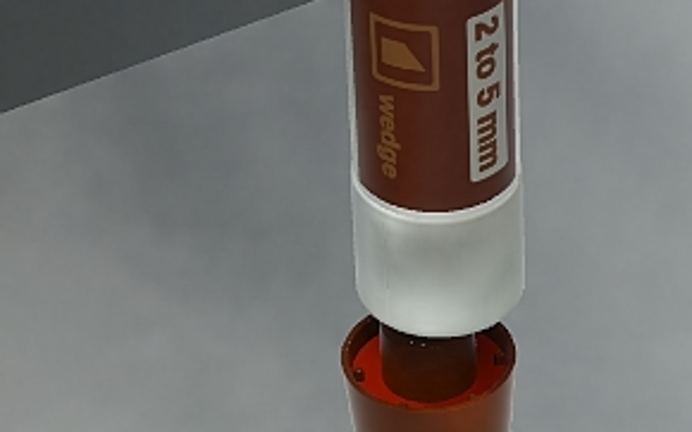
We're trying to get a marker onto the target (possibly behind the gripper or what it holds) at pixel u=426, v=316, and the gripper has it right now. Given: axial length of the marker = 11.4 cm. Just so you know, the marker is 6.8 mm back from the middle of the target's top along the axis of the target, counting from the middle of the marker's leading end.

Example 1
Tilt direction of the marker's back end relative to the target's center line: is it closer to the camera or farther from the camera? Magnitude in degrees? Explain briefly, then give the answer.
If it were straight, the marker would be seen about 50° from end-on
It's seen about 50° from end-on
Its back end leans 50 - 50 = 0°
=> 0°

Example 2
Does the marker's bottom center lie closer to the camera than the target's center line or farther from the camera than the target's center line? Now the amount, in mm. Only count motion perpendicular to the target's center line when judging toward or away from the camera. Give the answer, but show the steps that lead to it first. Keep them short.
Bottom at (440, 284), target at (426, 316)
Gap along the axis ≈ 6.8 mm
Pushed straight on, it lands at (443, 332)
Its miss has a component of 17.2 px closer to the camera
Scale that way ≈ 6.0 px/mm
Offset = 17.2 / 6.0 = 2.9 mm
=> 2.9 mm closer
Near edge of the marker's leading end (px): (443, 339)
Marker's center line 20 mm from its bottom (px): (435, 136)
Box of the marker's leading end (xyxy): [357, 231, 524, 338]
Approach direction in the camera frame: [-0.07, 0.70, 0.71]
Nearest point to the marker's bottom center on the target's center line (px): (423, 267)
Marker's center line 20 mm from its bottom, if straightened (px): (432, 135)
